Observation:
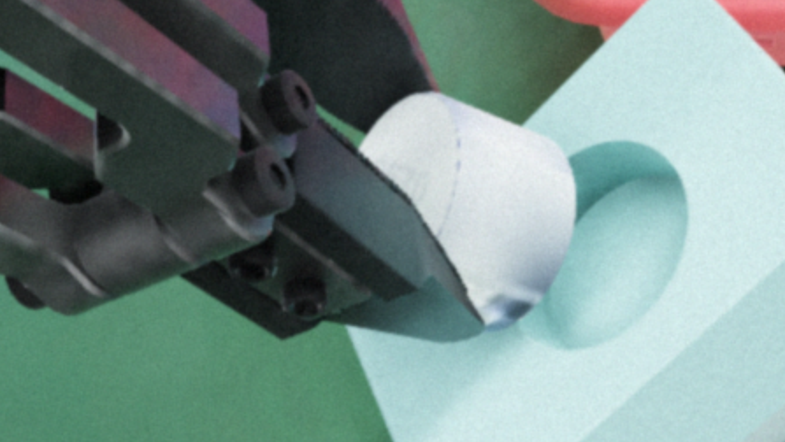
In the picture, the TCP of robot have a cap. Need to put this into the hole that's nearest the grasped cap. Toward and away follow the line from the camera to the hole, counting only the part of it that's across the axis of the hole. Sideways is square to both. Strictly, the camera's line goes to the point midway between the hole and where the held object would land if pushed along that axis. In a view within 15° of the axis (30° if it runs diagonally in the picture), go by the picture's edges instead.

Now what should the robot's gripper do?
Tilt the cap's back end 9° toward the top of the picture and 7° to the near side, pivoting on its leading end. Move the cap 5.7 mm toward the top of the picture and 9.6 mm to the near side. Then push it straight in.
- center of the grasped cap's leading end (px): [506, 233]
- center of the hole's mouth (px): [590, 242]
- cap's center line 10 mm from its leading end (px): [455, 214]
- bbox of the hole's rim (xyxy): [502, 141, 687, 350]
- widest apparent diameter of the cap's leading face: 208 px
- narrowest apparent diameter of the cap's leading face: 121 px
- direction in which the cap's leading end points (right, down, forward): [0.75, 0.26, 0.61]
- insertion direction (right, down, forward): [0.60, 0.35, 0.72]
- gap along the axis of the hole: 6.9 mm
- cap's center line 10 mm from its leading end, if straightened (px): [464, 208]
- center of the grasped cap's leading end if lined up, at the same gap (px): [563, 225]
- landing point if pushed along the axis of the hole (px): [533, 250]
